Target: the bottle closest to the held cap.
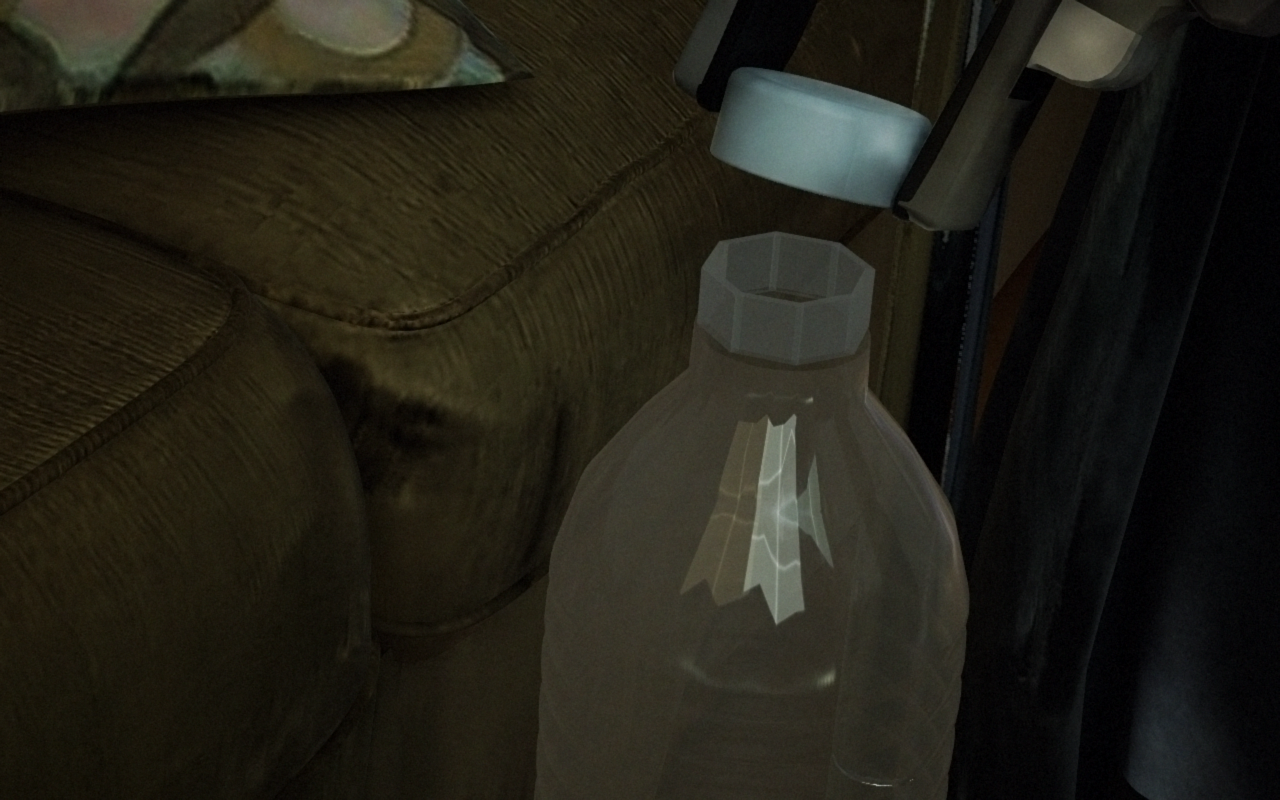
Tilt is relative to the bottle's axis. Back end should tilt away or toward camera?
toward
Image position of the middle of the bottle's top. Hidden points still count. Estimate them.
[789, 267]
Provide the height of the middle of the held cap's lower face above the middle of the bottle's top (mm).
9 mm
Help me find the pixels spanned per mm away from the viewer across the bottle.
3.0
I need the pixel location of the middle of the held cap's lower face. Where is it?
[810, 180]
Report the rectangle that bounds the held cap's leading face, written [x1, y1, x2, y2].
[708, 151, 911, 209]
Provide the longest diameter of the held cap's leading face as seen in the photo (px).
210 px
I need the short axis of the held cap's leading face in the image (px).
24 px
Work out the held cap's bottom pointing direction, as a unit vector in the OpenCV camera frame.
[-0.25, 0.95, 0.21]
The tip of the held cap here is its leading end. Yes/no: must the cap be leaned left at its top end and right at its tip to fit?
yes
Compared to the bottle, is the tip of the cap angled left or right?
Left.
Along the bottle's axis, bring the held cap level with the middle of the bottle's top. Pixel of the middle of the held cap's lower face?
[804, 234]
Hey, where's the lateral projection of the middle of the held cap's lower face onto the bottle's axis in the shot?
[795, 212]
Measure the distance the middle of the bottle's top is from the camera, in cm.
39.2 cm
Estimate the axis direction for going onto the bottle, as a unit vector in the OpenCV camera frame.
[-0.07, 0.88, 0.47]
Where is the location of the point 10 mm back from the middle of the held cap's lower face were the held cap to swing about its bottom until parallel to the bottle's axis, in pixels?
[817, 115]
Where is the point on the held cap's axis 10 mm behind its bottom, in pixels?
[828, 112]
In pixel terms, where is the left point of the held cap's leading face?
[708, 153]
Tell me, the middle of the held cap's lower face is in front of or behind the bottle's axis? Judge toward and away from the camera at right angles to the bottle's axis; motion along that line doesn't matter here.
behind
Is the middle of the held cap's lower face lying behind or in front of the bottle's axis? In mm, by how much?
behind, 12 mm
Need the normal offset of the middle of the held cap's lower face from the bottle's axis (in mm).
12 mm
